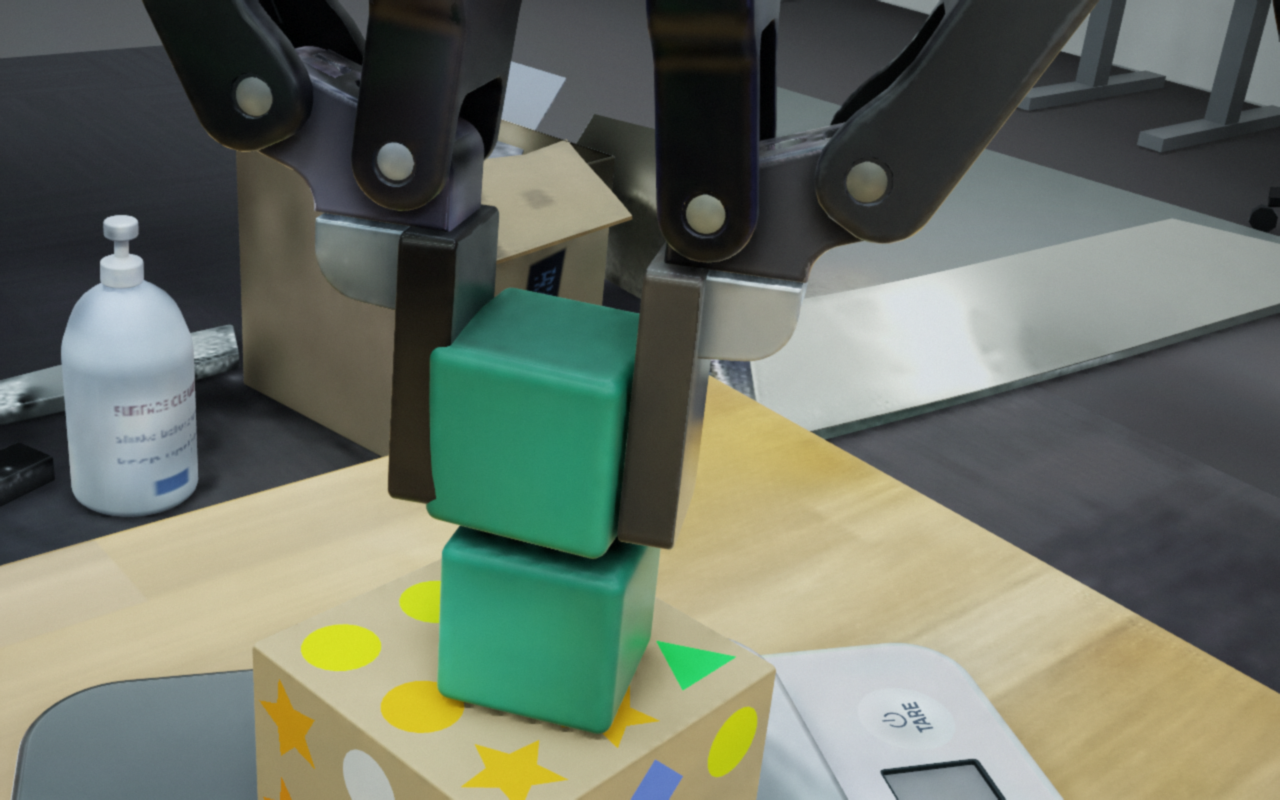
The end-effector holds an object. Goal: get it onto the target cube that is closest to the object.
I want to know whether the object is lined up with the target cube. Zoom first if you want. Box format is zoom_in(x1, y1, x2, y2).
zoom_in(290, 160, 780, 650)
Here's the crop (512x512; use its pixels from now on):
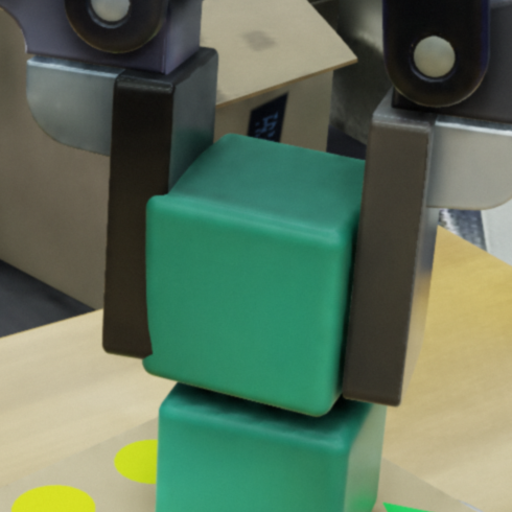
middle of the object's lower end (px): [267, 355]
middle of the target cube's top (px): [280, 375]
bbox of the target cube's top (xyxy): [155, 315, 394, 444]
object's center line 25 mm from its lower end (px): [278, 182]
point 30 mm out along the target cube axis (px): [294, 169]
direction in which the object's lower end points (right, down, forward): [-0.09, 0.90, 0.43]
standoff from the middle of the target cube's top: 3 mm
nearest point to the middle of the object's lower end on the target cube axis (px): [281, 357]
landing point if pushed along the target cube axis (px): [265, 374]
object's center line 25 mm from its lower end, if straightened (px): [278, 183]
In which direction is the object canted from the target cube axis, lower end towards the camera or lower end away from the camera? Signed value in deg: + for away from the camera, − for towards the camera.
0
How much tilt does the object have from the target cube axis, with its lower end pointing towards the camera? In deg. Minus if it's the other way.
0
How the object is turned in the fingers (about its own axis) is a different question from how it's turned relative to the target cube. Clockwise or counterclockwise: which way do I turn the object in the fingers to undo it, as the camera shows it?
counterclockwise
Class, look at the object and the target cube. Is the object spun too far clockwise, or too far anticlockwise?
clockwise
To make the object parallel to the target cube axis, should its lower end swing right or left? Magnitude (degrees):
0°
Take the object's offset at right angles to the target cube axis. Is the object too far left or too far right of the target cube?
left
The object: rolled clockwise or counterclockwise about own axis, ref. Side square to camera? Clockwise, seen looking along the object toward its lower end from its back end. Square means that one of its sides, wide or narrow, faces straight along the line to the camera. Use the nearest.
clockwise
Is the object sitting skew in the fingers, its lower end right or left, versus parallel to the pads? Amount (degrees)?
0°
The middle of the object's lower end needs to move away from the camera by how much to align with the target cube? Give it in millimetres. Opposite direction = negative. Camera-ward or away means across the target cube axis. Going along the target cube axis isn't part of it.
0
